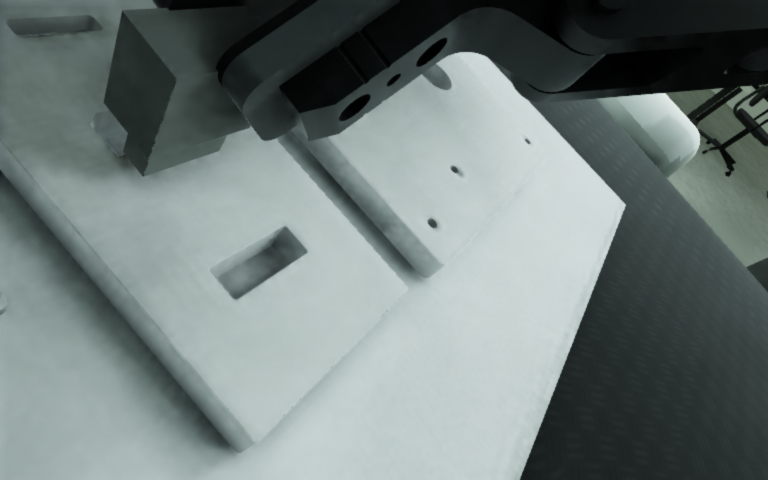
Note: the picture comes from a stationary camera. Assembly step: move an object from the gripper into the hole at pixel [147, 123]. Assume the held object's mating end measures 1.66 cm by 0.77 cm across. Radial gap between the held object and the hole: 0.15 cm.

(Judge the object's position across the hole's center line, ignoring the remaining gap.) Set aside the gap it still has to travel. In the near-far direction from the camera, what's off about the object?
It's too near the camera.
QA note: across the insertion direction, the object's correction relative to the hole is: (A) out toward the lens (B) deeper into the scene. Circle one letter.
B
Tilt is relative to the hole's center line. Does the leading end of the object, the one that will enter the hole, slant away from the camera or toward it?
away
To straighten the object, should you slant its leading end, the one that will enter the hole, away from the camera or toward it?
toward
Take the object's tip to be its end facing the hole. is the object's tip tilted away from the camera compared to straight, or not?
yes
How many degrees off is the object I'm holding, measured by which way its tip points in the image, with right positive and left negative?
-2°
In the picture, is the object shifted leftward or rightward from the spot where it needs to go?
It's shifted rightward.
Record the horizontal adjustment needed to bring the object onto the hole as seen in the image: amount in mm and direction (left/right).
5.0 mm left
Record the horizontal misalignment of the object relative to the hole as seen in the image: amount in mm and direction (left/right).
5.0 mm right
